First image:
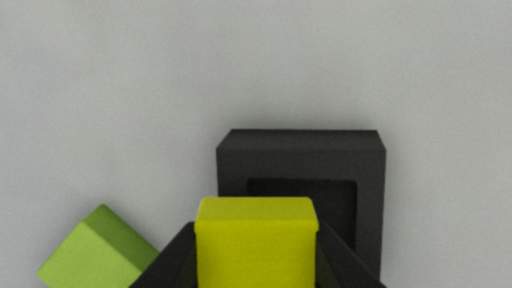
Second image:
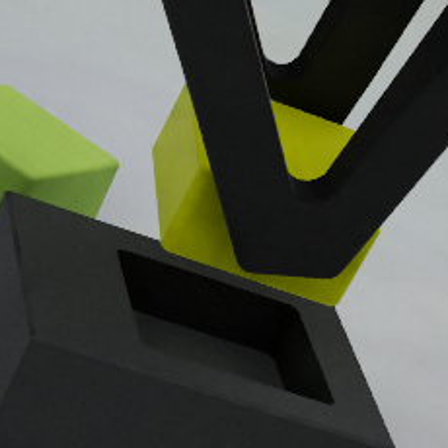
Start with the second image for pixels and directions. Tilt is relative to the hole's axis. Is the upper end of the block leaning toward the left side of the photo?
No

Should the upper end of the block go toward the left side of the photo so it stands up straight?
Yes

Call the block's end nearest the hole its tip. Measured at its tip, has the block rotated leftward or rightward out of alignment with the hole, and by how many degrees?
Leftward, 2°

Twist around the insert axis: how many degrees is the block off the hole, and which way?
2°, clockwise

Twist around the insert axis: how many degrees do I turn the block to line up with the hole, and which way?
2°, counterclockwise

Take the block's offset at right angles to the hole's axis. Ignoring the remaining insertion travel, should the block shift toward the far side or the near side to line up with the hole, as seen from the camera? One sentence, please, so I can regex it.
It should shift toward the near side.

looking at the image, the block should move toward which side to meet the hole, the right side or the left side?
the right side

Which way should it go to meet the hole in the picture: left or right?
Right

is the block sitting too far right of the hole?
no

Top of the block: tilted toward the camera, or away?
Toward
